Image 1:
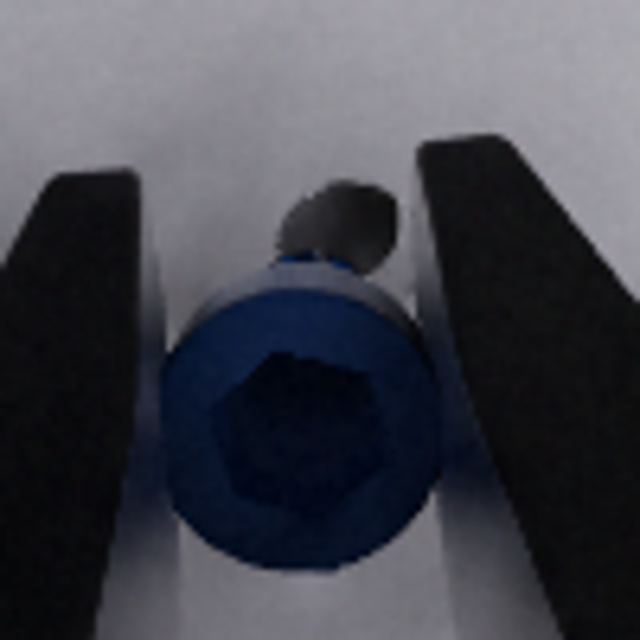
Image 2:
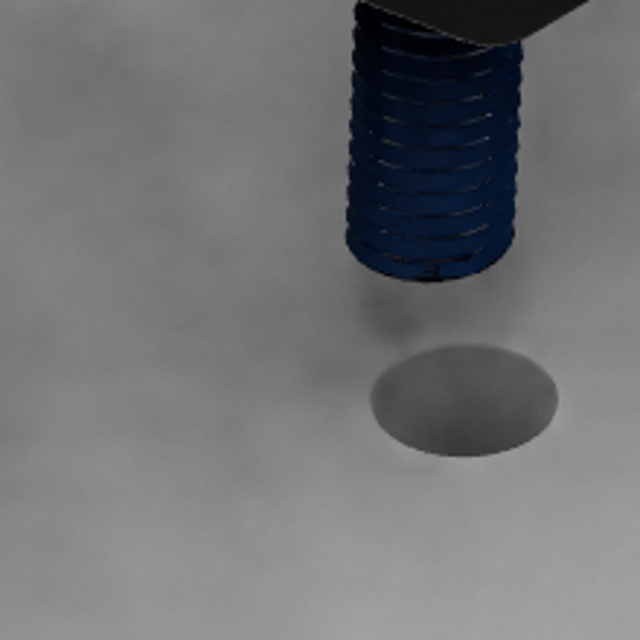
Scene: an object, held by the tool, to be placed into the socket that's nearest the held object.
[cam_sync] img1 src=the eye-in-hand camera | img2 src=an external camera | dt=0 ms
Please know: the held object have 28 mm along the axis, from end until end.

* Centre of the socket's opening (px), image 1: (349, 253)
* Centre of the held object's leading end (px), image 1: (310, 319)
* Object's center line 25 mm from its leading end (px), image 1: (298, 419)
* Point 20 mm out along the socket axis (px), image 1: (374, 319)
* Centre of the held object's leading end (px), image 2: (429, 239)
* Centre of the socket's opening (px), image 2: (464, 397)
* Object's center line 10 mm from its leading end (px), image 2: (437, 65)
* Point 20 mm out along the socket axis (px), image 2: (461, 61)
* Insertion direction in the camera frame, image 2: [0.02, 0.79, 0.61]
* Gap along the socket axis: 7 mm
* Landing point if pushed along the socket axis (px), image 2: (430, 355)
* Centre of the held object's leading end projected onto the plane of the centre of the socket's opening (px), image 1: (305, 296)
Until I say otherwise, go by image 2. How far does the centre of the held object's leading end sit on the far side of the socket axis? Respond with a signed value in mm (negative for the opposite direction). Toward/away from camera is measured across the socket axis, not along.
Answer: 3
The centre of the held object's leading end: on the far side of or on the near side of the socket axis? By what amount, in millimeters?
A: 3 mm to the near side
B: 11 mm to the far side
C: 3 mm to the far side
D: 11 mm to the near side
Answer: C
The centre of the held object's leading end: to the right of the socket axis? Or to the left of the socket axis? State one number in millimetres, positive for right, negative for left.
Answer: -2
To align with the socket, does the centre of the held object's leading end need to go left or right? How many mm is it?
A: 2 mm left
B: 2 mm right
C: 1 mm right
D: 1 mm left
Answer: B
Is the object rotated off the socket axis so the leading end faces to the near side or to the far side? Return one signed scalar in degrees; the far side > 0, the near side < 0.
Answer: -3
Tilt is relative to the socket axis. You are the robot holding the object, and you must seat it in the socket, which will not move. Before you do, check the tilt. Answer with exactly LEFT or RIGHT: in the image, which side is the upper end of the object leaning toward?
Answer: RIGHT
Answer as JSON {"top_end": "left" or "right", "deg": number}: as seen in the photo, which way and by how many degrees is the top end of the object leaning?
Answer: {"top_end": "right", "deg": 3}
